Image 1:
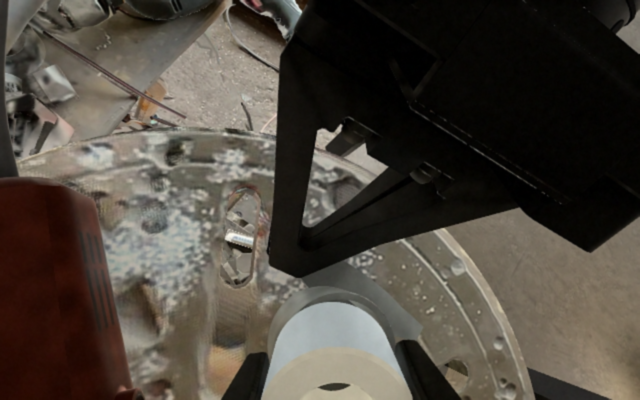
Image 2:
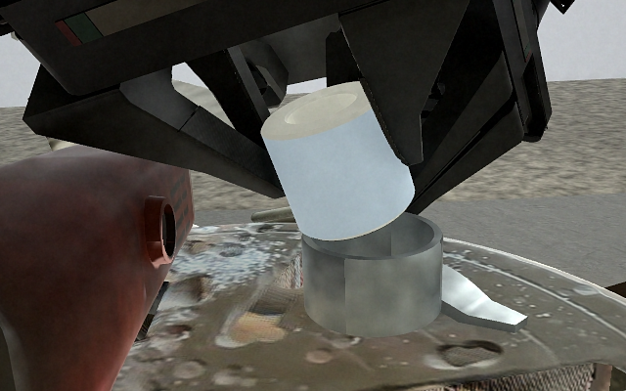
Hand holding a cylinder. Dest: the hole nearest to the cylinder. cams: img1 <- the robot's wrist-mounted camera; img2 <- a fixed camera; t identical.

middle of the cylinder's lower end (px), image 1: (332, 357)
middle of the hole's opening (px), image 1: (339, 356)
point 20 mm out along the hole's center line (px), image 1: (363, 376)
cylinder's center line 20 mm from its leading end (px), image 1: (335, 395)
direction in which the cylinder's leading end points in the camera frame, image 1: [0.00, -0.05, 1.00]
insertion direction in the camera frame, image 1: [-0.26, 0.13, 0.96]
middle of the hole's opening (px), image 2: (371, 232)
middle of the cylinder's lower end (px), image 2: (356, 209)
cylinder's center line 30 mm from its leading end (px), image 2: (323, 113)
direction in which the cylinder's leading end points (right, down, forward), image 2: [0.33, 0.86, 0.40]
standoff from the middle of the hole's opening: 6.0 mm
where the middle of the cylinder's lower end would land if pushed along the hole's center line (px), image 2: (357, 229)
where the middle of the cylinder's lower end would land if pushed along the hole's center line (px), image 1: (326, 352)
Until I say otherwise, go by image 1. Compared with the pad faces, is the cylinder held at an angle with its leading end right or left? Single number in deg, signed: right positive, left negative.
0
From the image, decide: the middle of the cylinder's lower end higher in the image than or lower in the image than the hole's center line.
higher
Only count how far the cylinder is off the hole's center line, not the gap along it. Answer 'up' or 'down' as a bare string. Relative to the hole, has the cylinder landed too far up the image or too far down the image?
up
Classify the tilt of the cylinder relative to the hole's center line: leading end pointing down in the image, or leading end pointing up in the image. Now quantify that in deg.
up, 11 degrees
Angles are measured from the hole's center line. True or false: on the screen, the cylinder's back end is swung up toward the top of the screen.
False
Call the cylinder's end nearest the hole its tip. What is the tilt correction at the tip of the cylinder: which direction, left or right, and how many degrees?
Left, 15°
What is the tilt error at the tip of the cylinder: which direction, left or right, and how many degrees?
Right, 15°
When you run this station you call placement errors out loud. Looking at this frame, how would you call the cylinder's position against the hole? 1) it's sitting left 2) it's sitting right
1
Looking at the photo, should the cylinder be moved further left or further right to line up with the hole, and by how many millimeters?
Further right, 4.4 mm
